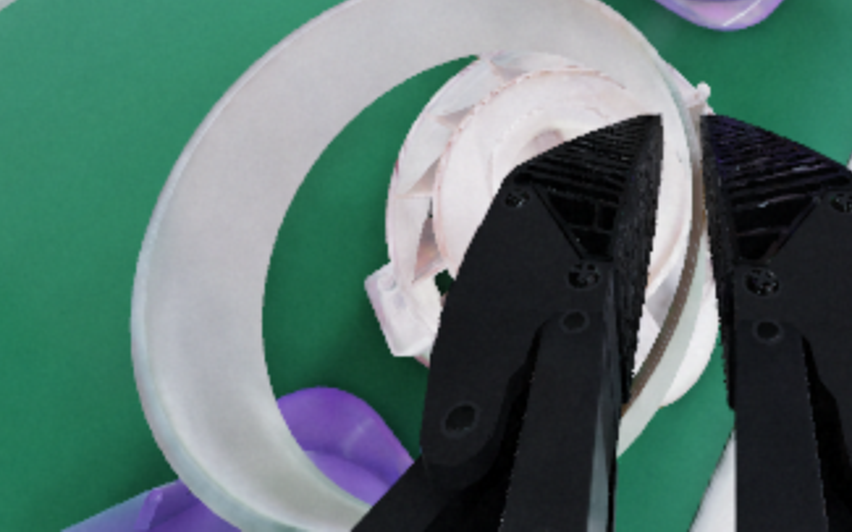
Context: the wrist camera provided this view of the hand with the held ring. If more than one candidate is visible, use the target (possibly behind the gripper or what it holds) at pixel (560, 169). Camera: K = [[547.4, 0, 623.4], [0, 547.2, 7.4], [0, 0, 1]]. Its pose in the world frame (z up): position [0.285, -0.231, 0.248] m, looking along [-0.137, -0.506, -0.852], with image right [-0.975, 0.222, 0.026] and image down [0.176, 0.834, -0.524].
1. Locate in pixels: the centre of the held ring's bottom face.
(485, 233)

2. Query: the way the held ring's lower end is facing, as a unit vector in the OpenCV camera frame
[0.04, 0.58, 0.81]

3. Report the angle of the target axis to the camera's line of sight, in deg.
16°

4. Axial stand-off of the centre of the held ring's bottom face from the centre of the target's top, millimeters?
Can't tell exactly at this size: about 1 to 21 mm. A closer look would settle it.

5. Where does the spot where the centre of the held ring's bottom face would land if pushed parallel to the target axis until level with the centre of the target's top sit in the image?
(495, 242)

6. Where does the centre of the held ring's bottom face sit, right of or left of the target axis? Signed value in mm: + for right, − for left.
-19.2

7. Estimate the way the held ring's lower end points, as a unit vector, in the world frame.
[-0.05, 0.08, -1.00]

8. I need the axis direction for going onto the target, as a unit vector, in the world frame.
[0.00, 0.00, -1.00]

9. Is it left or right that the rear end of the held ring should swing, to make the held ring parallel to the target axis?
Right

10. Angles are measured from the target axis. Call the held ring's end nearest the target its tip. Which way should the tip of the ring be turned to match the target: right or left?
Left

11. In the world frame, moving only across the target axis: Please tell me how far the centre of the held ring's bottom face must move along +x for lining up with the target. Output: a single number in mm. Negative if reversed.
-23.9

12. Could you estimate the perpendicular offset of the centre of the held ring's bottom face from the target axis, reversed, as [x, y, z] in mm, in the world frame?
[-23.9, -18.2, 0.0]

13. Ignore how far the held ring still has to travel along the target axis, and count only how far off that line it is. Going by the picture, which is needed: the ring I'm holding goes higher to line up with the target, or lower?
higher

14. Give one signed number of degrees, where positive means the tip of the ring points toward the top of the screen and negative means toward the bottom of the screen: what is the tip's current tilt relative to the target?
-4

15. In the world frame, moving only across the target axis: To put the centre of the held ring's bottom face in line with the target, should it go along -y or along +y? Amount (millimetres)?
-y, 18.2 mm

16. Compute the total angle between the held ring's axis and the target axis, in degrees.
6°
